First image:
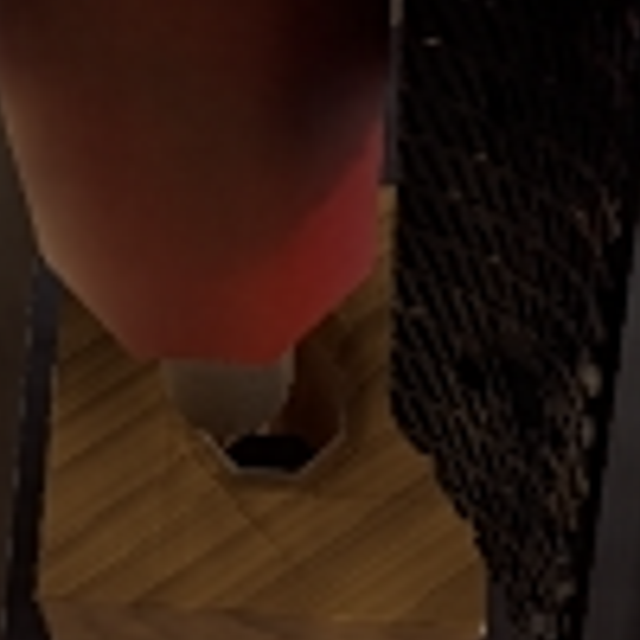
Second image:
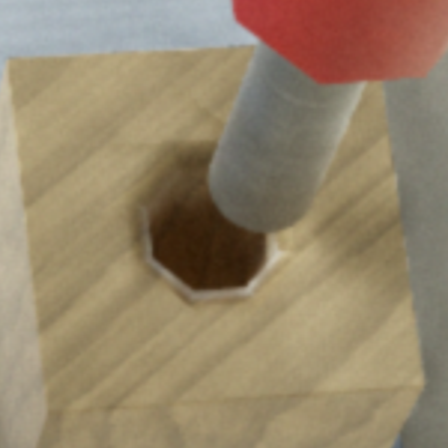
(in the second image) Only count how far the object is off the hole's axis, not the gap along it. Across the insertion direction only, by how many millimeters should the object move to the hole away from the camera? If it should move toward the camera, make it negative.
-2 mm

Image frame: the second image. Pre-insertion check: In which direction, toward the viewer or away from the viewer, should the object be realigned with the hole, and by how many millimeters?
Toward the viewer, 2 mm

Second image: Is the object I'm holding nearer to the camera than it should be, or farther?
It's farther than it should be.

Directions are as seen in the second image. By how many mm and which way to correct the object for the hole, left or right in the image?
2 mm left
